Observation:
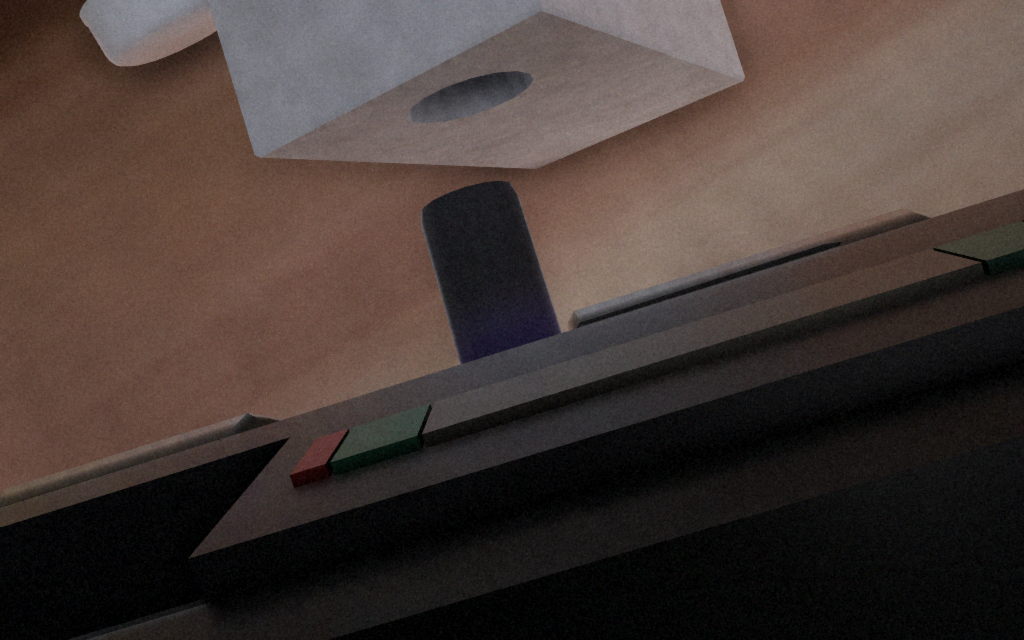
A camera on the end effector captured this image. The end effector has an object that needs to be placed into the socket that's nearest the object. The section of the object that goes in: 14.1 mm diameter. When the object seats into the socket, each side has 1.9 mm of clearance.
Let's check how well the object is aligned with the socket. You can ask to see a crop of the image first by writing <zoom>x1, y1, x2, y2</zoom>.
<zoom>270, 0, 680, 410</zoom>
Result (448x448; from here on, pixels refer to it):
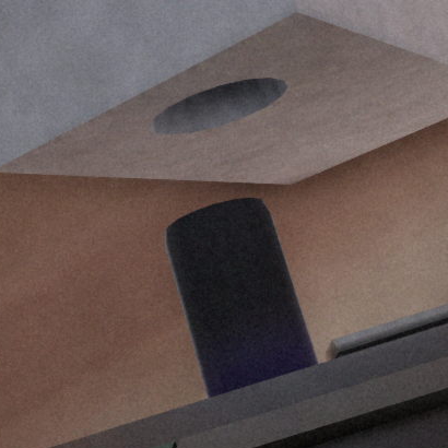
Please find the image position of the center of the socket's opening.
[219, 107]
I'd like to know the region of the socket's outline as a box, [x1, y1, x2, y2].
[149, 77, 287, 134]
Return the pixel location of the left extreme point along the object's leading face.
[162, 235]
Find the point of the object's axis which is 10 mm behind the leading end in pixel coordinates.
[238, 293]
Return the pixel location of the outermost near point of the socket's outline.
[214, 87]
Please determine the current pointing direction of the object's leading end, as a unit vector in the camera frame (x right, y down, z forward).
[-0.30, -0.95, 0.12]
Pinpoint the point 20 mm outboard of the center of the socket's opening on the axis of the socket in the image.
[266, 257]
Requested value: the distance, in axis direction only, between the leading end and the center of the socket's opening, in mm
13.3
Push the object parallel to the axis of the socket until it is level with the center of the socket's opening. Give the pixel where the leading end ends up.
[183, 118]
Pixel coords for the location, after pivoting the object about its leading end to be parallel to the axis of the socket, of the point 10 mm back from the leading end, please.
[238, 294]
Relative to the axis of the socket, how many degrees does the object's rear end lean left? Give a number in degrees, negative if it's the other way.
0
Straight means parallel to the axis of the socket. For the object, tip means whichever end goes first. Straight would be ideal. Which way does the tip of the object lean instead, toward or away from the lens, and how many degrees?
Away from the lens, 5°
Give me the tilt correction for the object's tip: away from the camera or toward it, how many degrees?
Toward the camera, 5°
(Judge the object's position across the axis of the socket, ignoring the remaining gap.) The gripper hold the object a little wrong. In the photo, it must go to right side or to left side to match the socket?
Right side
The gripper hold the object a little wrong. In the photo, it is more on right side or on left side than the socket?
Left side
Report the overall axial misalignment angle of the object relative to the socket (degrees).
5
